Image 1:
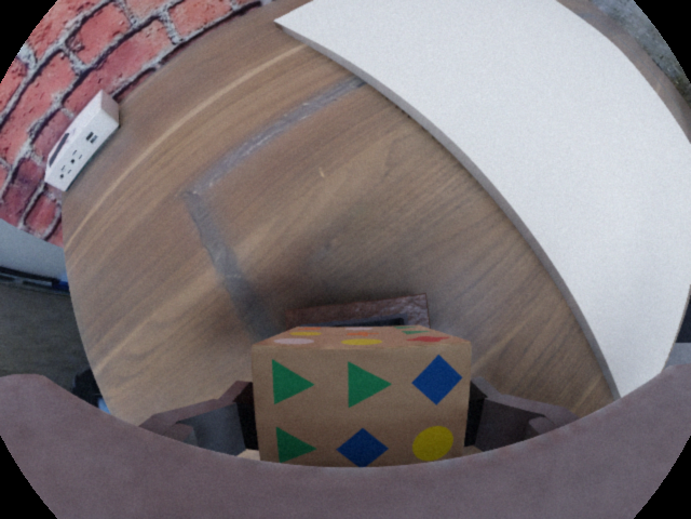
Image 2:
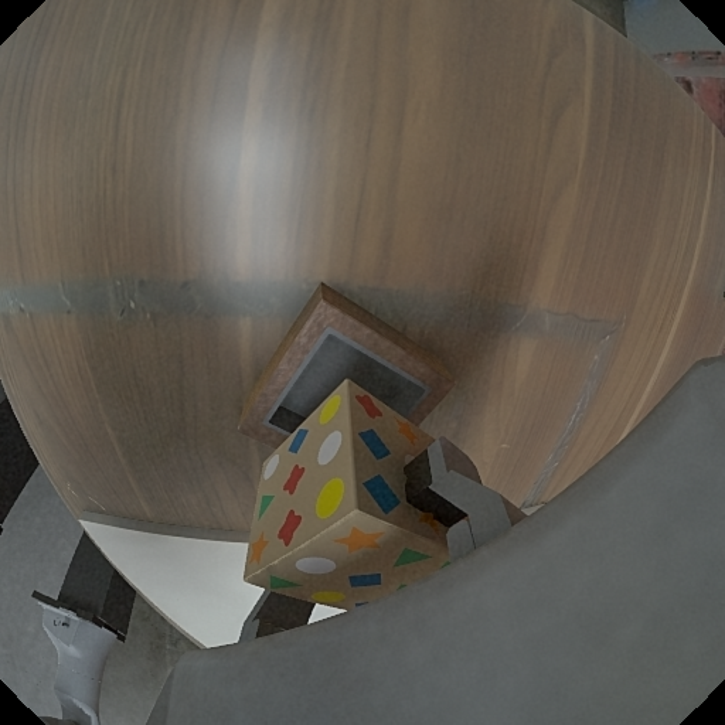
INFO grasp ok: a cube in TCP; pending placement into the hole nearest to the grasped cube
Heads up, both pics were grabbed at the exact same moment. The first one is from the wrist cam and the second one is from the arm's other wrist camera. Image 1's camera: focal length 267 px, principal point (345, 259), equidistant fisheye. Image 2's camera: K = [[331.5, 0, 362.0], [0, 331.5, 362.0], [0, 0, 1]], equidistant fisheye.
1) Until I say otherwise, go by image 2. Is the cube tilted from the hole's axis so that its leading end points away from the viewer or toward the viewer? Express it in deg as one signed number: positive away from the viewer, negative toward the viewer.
0
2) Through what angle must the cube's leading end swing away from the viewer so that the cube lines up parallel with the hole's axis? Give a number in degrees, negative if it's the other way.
0
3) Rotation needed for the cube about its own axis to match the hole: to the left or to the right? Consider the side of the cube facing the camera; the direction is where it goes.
left
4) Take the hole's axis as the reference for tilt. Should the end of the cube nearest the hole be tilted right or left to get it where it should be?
left
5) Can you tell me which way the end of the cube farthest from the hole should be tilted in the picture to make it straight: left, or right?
Right
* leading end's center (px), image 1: (358, 386)
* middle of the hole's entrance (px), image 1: (358, 372)
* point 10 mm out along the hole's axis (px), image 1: (358, 376)
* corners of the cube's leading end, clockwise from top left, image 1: (296, 326), (419, 324), (416, 435), (300, 437)
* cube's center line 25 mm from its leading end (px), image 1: (359, 407)
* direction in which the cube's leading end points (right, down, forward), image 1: [0.03, 0.16, 0.99]
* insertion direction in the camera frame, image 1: [0.07, 0.20, 0.98]
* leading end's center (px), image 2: (354, 456)
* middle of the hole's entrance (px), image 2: (346, 407)
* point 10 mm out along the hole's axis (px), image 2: (348, 420)
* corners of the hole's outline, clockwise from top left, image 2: (329, 332), (426, 390), (359, 463), (267, 422)
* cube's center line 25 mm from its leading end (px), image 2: (358, 505)
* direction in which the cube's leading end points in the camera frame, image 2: [-0.07, -0.49, 0.87]
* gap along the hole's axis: 32.4 mm
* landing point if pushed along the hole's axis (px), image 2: (347, 409)
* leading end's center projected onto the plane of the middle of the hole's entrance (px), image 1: (359, 371)
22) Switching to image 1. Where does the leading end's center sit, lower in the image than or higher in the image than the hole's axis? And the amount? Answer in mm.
higher, 1.0 mm
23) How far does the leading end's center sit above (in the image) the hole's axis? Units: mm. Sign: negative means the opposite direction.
+1.0
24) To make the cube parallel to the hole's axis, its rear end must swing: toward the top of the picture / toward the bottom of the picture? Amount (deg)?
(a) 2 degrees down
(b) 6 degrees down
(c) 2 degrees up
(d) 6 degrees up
c
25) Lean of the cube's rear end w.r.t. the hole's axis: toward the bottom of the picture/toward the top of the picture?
down
